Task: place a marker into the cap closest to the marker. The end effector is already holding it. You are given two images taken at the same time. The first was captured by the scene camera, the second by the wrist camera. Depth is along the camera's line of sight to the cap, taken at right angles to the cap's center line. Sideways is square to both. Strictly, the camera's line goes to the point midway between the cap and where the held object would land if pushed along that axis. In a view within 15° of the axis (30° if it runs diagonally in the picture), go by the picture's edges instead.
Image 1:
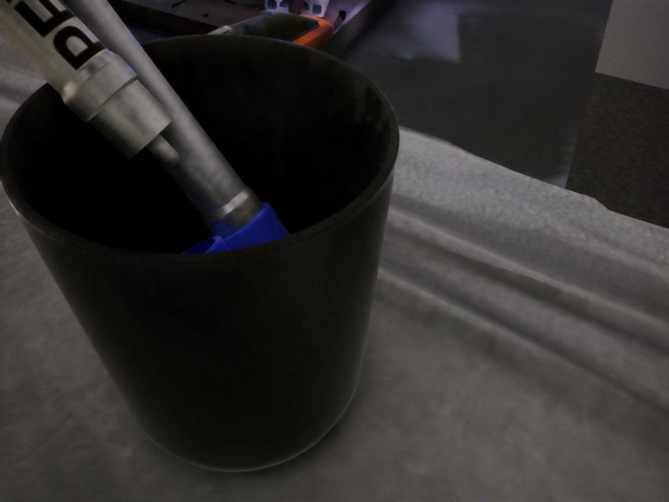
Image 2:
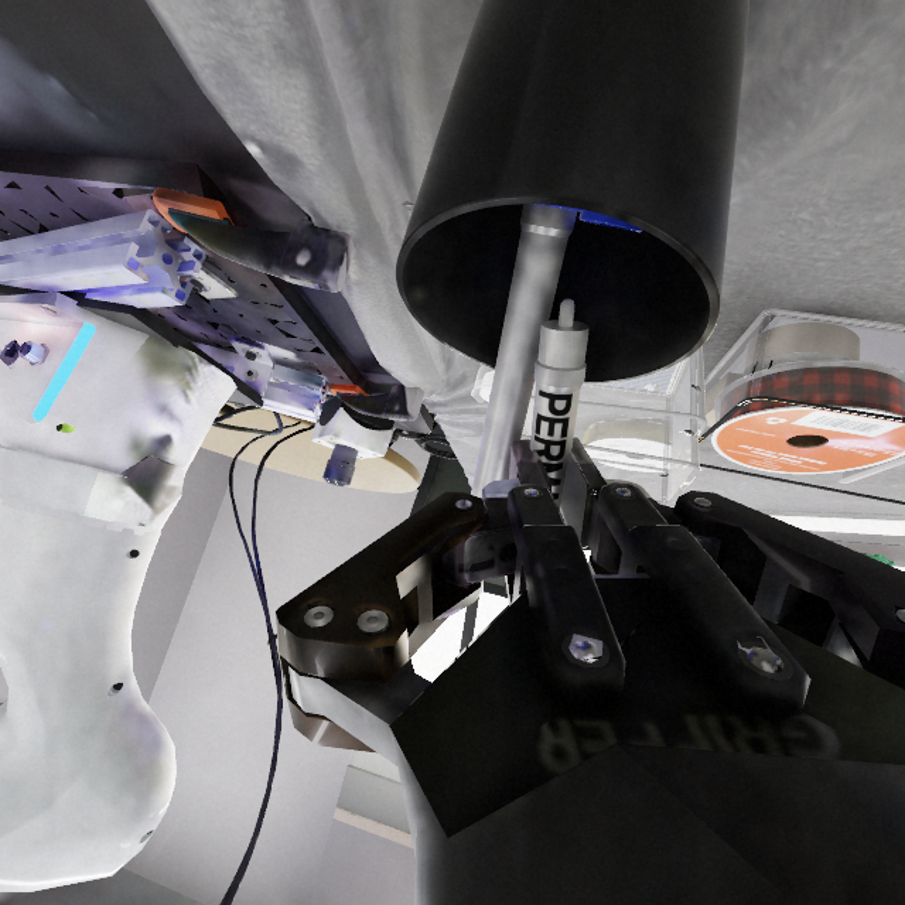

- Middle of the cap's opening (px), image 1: (189, 256)
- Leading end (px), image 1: (176, 164)
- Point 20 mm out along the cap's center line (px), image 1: (138, 188)
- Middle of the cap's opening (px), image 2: (610, 226)
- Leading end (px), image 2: (568, 298)
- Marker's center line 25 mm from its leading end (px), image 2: (558, 382)
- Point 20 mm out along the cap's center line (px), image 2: (588, 298)
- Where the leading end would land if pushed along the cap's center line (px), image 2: (590, 220)
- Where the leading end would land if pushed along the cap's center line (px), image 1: (226, 236)

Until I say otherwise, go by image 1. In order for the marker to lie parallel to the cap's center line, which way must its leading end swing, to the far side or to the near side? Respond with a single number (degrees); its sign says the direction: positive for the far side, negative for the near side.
-1.4

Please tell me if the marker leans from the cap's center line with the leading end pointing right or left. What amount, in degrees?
10.2° right

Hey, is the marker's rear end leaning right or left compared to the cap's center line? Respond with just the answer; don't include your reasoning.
Left

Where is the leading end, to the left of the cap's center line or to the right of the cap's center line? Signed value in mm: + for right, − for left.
10.1

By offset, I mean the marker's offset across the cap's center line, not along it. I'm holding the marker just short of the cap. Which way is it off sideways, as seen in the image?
Right.

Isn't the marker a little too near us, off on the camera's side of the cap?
Yes
